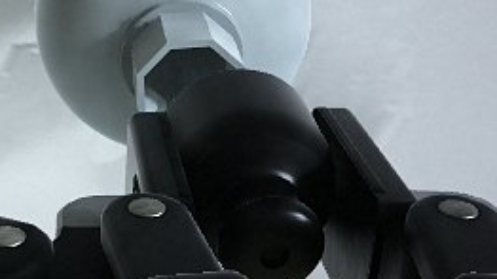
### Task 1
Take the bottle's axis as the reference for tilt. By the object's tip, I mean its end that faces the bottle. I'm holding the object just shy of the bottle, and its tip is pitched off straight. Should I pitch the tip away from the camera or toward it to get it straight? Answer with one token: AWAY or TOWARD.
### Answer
AWAY
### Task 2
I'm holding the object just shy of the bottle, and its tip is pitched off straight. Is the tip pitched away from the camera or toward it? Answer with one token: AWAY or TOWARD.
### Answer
TOWARD
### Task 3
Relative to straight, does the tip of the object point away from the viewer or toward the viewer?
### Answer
toward
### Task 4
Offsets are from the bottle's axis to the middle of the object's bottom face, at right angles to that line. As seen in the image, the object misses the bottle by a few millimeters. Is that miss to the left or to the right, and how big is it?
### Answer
To the right, 4.7 mm
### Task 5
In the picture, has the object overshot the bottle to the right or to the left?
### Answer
It has overshot to the right.
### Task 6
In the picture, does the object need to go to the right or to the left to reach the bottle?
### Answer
It needs to go to the left.
